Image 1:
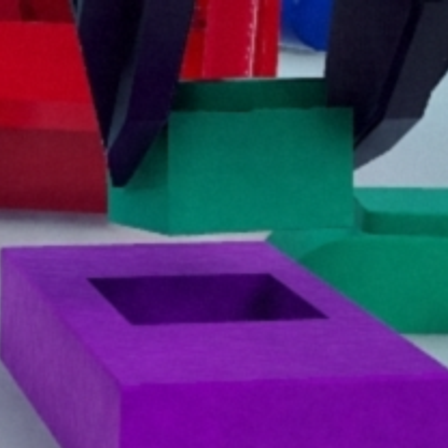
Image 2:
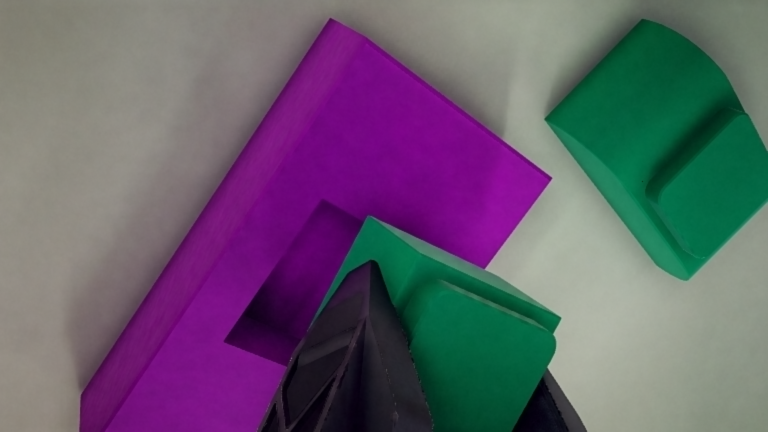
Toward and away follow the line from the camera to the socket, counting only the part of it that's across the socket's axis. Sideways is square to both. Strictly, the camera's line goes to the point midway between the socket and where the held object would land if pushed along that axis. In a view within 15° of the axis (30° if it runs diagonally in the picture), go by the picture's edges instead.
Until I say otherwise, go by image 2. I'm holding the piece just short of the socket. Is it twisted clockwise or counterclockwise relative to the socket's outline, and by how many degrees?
Counterclockwise, 4.3 degrees.
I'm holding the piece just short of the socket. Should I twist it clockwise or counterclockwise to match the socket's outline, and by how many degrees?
Clockwise, 4.3 degrees.
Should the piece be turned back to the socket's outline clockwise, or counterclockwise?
clockwise
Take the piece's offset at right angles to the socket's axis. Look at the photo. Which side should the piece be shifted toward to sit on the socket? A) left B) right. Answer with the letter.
A
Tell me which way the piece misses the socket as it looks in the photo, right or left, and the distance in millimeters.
Right, 7 millimeters
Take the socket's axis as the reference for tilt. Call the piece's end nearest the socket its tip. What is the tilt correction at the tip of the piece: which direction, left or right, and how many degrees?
Right, 6.1°
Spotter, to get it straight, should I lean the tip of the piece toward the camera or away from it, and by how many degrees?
Toward the camera, 4.3°
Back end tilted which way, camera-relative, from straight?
Toward the camera.
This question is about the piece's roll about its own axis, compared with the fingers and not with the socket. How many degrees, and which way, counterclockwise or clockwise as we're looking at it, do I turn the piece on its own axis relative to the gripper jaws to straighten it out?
5.2 degrees clockwise
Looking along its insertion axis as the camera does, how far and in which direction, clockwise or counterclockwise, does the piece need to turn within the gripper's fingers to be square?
It needs to turn 5.2° clockwise in the fingers.
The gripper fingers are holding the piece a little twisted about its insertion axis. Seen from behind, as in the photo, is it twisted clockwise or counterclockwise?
Counterclockwise
